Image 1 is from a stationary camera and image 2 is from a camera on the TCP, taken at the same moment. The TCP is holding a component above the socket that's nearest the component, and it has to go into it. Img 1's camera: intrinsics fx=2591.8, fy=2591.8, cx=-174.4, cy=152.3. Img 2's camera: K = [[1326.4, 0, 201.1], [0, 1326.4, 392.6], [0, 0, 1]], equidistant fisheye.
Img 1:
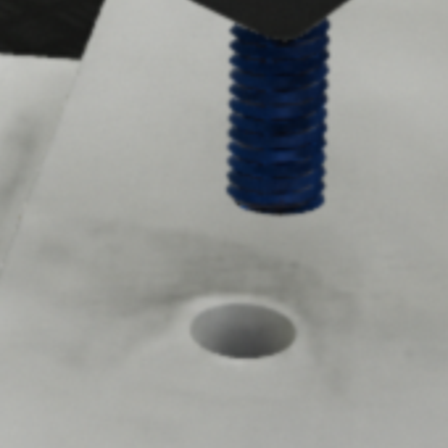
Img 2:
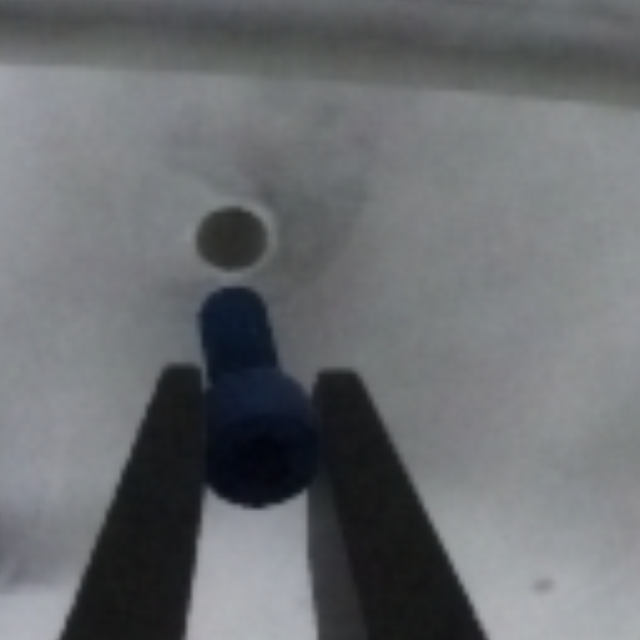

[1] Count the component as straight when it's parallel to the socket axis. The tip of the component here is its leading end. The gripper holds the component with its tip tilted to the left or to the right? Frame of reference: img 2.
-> The tip is tilted to the left.

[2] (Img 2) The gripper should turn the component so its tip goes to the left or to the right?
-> So the tip goes to the right.

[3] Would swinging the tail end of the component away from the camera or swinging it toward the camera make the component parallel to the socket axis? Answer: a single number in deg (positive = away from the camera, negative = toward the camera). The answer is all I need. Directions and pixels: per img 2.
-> 1

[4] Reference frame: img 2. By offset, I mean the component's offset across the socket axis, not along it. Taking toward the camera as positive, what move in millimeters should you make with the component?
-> 2.2 mm

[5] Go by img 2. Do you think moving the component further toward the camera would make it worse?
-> No
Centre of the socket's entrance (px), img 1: (242, 329)
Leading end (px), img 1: (275, 198)
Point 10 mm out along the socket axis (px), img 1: (247, 227)
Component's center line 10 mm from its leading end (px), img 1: (278, 85)
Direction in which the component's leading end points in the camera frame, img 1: [0.04, 0.94, 0.35]
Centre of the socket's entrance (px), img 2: (231, 239)
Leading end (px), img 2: (231, 312)
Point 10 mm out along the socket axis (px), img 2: (230, 283)
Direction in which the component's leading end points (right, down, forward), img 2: [-0.09, -0.59, 0.80]
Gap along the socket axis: 12.9 mm
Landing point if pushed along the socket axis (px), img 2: (233, 255)
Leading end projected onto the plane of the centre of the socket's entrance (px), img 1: (268, 329)

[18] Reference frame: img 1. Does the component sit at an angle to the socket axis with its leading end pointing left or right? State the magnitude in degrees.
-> Right, 1°
